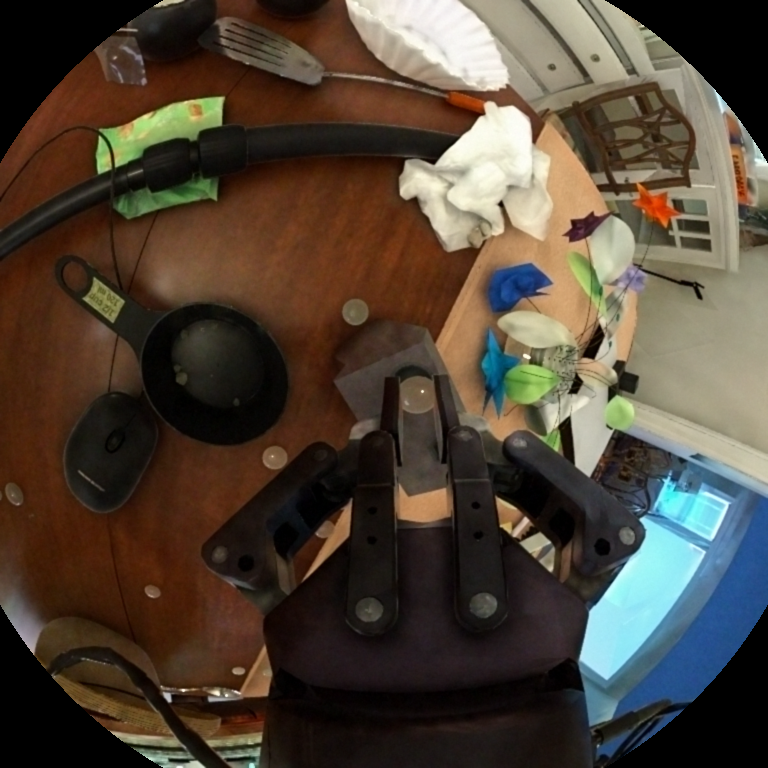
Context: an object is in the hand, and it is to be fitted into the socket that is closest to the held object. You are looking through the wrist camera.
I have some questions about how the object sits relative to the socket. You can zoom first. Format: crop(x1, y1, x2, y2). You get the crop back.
crop(380, 330, 480, 430)
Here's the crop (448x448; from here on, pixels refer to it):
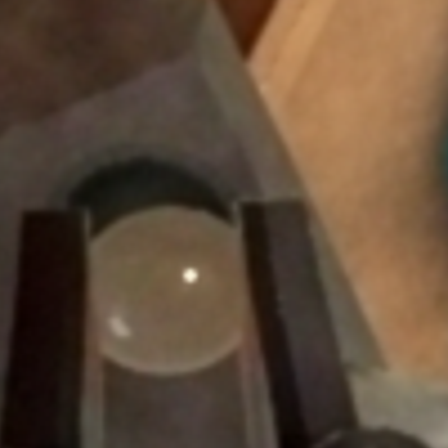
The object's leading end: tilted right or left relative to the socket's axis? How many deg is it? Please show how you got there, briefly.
Leading end at (166, 269)
10 mm back along its center line: (169, 327)
If it were straight, that would be at (155, 315)
The difference has a component of 16.7 px right
At about 9.91 px/mm, that's 16.7 / 9.91 = 1.7 mm
Its rear end leans asin(1.7 / 10) = 10° that way, so its leading end points left
So: left, 10°
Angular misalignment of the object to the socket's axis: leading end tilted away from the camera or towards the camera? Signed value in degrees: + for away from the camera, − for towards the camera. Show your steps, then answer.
Leading end at (166, 269)
10 mm back along its center line: (169, 327)
If it were straight, that would be at (155, 315)
The difference has a component of 9.5 px away from the camera
At about 8.58 px/mm, that's 9.5 / 8.58 = 1.1 mm
Its rear end leans asin(1.1 / 10) = 6° that way, so its leading end points towards the camera
So: -6
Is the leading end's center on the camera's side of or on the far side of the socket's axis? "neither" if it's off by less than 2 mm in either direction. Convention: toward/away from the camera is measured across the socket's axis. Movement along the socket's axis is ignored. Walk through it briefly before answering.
Leading end at (166, 269), socket at (144, 238)
Gap along the axis ≈ 20.1 mm
Pushed straight in, it lands at (184, 193)
Its miss has a component of 54.5 px towards the camera
Scale that way ≈ 7.42 px/mm
Offset = 54.5 / 7.42 = 7.3 mm
So: camera's side
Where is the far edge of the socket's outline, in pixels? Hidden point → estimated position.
(125, 313)
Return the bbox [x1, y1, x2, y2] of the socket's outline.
[57, 158, 232, 314]
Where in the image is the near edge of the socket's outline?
(164, 159)
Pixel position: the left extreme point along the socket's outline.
(58, 216)
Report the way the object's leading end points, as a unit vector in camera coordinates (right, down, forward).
[0.06, -0.57, 0.82]
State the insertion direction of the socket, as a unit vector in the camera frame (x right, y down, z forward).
[0.20, -0.44, 0.87]
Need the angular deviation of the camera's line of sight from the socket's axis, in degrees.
27°
